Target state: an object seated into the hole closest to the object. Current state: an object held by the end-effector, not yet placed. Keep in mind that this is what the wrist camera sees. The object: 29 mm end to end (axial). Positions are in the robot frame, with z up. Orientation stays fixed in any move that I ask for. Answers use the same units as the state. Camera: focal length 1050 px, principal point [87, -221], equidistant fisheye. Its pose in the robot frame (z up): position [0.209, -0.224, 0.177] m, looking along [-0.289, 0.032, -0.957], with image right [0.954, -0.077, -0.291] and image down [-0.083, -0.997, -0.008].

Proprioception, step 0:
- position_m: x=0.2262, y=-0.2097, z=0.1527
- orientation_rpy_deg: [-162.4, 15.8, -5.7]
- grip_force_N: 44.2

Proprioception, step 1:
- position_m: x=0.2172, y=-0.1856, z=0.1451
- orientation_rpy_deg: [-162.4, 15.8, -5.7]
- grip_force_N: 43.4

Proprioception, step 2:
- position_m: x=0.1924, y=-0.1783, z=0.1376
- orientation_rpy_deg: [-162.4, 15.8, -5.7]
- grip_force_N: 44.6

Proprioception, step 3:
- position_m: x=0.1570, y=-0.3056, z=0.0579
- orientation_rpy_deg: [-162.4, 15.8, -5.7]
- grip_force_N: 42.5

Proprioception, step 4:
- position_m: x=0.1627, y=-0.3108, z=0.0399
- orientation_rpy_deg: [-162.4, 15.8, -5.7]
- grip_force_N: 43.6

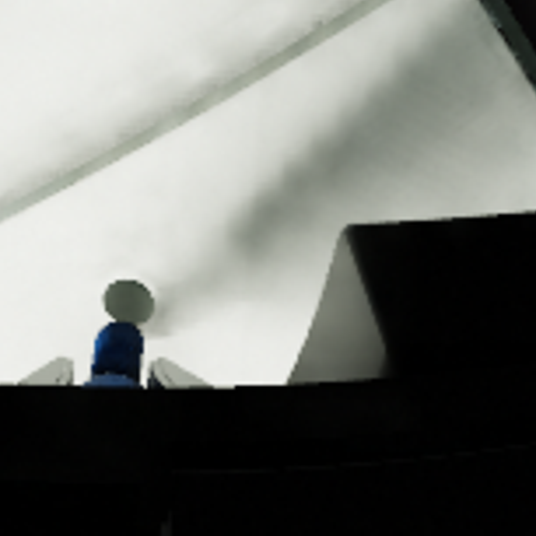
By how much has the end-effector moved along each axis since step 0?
x=-0.0635, y=-0.1011, z=-0.1128
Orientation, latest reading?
[-162.4, 15.8, -5.7]
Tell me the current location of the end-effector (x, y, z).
x=0.1627, y=-0.3108, z=0.0399
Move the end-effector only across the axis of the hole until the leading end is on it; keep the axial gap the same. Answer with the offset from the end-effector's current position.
x=0.0009, y=0.0056, z=0.0000
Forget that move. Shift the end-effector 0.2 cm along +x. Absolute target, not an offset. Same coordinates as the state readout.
x=0.1647, y=-0.3108, z=0.0399
